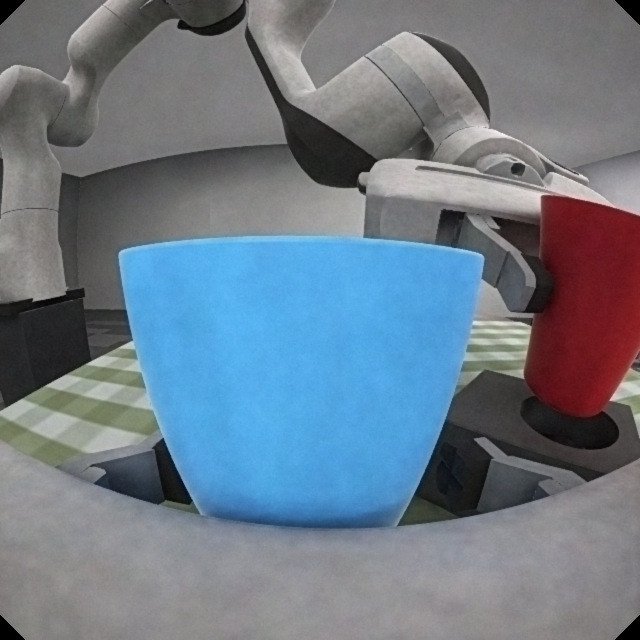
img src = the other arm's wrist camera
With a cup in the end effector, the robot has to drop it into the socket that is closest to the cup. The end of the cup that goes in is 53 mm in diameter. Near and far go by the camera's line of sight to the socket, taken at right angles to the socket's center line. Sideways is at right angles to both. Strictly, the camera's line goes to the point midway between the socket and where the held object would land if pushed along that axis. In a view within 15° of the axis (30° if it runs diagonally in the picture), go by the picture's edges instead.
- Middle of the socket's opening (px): (570, 418)
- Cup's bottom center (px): (564, 387)
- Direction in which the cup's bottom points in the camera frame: [-0.01, 0.91, 0.41]
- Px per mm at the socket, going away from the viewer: 0.9
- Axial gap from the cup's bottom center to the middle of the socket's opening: 11 mm
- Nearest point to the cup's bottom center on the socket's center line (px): (577, 396)
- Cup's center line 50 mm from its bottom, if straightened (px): (582, 281)
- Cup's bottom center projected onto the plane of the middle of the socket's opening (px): (558, 408)

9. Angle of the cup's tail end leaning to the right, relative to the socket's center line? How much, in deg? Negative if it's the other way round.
9

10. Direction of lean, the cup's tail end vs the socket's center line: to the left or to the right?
Right

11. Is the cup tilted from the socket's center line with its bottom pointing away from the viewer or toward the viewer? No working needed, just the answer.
Away

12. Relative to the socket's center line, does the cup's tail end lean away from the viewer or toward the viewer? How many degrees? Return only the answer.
Toward, 9 degrees

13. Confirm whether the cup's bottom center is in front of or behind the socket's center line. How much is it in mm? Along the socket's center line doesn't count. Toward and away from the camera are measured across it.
Behind, 7 mm

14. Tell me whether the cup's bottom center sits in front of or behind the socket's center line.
Behind
